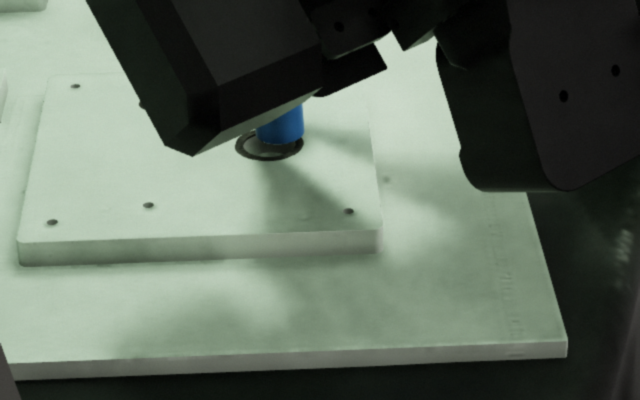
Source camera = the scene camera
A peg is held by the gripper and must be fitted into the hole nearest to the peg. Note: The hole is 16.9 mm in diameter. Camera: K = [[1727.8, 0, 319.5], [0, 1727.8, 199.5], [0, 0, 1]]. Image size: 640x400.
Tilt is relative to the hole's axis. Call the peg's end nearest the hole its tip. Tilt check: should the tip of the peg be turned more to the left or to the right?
left

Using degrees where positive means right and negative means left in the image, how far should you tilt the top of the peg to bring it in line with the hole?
3°

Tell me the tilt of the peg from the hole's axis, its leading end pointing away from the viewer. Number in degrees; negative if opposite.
-1

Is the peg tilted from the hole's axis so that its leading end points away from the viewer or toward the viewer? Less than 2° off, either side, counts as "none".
none

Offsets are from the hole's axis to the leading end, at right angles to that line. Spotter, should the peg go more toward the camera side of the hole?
Yes

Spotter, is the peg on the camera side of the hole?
No

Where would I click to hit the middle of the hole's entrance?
(269,144)

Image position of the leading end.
(280,133)

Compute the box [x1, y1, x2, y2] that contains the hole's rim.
[243, 131, 295, 156]

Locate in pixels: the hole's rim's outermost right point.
(295,143)

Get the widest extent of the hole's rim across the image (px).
53 px

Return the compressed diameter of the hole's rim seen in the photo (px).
26 px

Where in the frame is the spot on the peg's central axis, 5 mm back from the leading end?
(279,120)

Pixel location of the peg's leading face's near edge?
(280,145)

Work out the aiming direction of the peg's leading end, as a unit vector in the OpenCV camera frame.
[0.06, 0.86, 0.50]

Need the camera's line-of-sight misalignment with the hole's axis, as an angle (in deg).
61°

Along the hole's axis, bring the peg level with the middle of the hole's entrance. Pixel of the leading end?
(280,139)

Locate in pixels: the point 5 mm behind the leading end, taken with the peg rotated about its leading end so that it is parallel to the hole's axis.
(279,120)
